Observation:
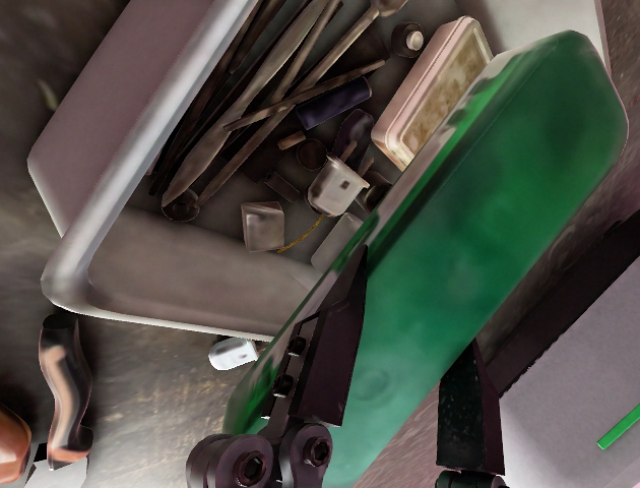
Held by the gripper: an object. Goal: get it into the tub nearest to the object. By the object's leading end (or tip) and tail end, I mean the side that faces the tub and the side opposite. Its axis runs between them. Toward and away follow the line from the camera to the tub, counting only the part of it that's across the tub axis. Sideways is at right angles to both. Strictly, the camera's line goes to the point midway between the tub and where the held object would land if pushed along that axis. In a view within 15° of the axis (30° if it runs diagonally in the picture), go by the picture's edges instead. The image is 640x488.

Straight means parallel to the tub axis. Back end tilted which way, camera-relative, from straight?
Toward the camera.
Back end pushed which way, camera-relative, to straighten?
Away from the camera.
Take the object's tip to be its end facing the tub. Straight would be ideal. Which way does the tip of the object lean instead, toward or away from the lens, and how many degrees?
Away from the lens, 18°
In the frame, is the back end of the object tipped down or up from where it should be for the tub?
up
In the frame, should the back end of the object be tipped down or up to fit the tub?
down
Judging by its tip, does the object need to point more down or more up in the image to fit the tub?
up
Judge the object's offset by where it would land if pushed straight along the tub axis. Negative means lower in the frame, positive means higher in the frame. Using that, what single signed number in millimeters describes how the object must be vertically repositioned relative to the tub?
+37.8 mm
